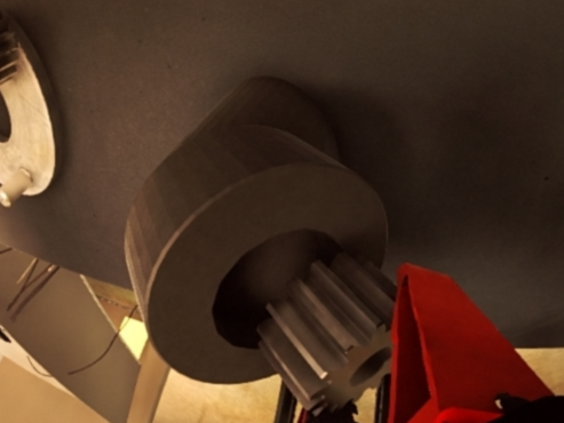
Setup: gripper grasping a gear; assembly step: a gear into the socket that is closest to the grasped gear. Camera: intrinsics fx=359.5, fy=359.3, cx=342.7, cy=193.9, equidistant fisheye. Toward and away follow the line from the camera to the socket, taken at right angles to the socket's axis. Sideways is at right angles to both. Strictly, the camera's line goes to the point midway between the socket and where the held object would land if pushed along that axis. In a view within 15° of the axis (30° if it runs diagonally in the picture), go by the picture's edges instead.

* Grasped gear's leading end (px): [317, 307]
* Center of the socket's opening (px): [284, 294]
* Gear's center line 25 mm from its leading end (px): [371, 366]
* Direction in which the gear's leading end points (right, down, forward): [-0.61, -0.48, 0.63]
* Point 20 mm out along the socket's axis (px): [324, 342]
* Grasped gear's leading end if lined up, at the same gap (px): [289, 301]
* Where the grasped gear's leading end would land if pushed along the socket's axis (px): [312, 301]
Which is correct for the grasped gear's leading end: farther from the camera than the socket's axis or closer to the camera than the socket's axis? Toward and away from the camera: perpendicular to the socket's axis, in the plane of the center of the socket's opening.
Farther
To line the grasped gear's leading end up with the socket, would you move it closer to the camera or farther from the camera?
Closer
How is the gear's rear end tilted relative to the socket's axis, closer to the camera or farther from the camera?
Farther
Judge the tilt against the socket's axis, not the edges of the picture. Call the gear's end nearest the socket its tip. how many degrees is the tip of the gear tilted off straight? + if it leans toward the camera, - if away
+4.0°
